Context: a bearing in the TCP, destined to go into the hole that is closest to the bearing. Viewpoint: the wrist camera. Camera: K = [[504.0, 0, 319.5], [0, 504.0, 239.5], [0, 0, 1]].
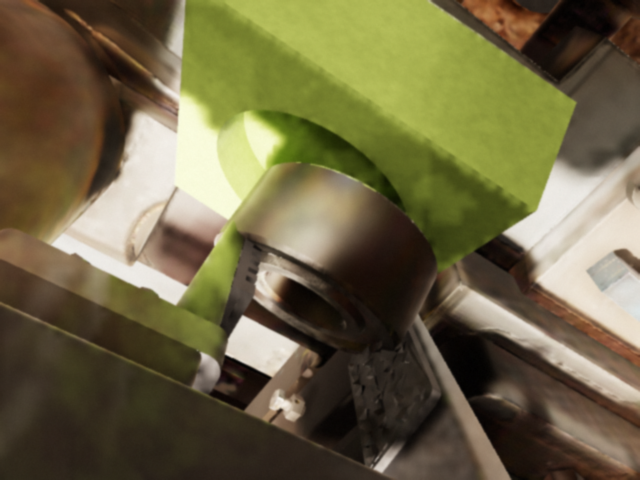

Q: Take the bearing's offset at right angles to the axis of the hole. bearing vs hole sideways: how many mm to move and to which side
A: 13 mm, left
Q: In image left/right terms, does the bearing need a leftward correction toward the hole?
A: Yes
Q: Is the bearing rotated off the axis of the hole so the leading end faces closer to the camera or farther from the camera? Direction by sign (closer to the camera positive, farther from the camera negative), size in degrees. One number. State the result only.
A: 4
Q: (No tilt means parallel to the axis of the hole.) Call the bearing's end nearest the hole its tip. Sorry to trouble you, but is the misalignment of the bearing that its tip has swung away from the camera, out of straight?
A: No
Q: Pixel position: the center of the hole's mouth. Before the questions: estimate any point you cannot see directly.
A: [308, 197]
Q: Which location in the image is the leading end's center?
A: [345, 231]
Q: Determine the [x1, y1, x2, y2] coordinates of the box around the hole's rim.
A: [216, 109, 409, 266]
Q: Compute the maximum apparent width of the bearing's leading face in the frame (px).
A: 201 px
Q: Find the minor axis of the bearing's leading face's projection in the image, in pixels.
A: 90 px
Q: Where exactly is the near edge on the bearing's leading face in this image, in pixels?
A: [378, 189]
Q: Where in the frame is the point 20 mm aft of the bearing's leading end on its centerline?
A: [305, 295]
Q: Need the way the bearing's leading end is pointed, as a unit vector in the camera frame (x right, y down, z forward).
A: [0.50, -0.77, 0.40]
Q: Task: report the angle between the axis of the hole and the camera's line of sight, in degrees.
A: 59°
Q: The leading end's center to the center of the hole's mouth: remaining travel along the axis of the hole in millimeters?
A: 3 mm
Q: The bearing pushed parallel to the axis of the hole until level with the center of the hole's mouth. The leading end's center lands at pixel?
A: [350, 222]
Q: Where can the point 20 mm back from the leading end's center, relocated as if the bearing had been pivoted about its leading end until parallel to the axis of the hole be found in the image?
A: [307, 294]
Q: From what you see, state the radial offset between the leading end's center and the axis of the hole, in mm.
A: 13 mm
